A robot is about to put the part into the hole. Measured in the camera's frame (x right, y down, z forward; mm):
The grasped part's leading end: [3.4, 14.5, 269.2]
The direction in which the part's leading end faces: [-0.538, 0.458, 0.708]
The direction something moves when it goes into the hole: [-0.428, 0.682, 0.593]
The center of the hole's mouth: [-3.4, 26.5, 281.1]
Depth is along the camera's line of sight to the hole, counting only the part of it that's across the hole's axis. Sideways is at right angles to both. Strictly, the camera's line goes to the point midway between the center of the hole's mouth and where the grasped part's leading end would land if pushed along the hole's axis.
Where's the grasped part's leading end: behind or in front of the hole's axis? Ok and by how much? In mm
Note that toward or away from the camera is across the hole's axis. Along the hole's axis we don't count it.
in front, 1.4 mm
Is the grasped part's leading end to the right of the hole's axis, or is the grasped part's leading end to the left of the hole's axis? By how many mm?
left, 0.6 mm
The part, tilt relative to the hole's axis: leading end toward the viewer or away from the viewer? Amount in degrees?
away, 9.4 degrees
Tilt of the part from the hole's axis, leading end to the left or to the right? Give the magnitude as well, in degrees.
left, 12.8 degrees
